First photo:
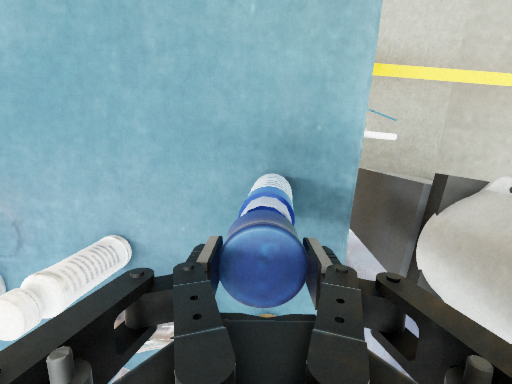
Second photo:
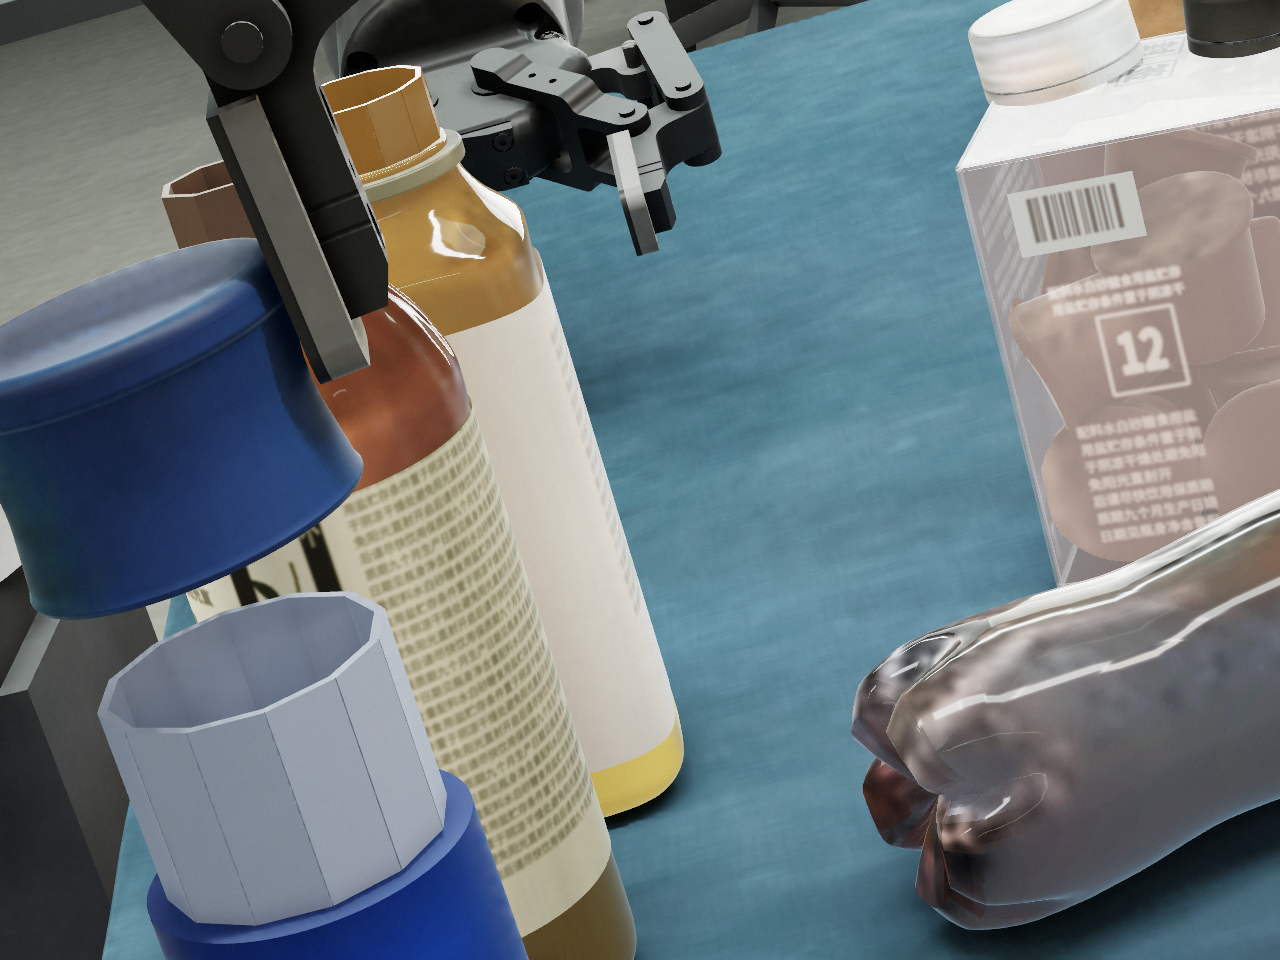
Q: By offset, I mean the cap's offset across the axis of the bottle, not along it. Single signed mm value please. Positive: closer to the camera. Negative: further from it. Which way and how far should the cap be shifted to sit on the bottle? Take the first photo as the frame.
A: 3.3

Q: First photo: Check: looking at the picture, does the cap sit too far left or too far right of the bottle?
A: Too far right

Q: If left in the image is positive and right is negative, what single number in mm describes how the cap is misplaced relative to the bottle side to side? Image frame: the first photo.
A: -0.7 mm

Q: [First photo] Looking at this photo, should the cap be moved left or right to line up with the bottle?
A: It should be moved left.

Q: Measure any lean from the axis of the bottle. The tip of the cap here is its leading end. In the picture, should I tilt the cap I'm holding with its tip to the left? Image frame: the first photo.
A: No

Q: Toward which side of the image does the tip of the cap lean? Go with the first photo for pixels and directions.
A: Left

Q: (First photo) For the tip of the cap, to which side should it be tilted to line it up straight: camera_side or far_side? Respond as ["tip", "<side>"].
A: ["tip", "far_side"]

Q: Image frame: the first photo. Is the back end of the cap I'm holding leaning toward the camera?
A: No.

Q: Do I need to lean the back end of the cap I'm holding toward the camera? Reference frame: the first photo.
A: Yes.
